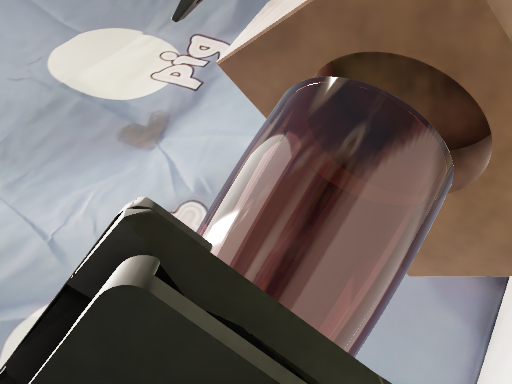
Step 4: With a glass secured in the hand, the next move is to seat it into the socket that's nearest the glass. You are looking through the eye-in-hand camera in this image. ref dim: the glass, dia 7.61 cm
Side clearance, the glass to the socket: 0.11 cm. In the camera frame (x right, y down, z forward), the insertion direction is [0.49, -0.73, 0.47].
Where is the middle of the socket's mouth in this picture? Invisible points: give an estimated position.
(390, 132)
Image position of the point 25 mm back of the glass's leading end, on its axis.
(331, 195)
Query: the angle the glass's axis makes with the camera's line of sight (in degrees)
55
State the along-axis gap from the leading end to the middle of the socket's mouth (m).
0.0125
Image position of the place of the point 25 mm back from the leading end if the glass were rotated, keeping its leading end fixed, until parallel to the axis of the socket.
(334, 193)
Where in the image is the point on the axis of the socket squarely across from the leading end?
(379, 153)
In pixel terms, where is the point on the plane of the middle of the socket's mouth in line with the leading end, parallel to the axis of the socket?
(371, 128)
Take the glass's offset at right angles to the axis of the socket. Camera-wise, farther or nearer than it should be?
Farther
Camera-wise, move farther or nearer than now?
Nearer
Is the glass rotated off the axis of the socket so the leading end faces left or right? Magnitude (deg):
1 deg right
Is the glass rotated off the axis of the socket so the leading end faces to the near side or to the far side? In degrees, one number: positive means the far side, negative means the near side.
-4
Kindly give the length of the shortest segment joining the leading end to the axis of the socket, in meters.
0.0084
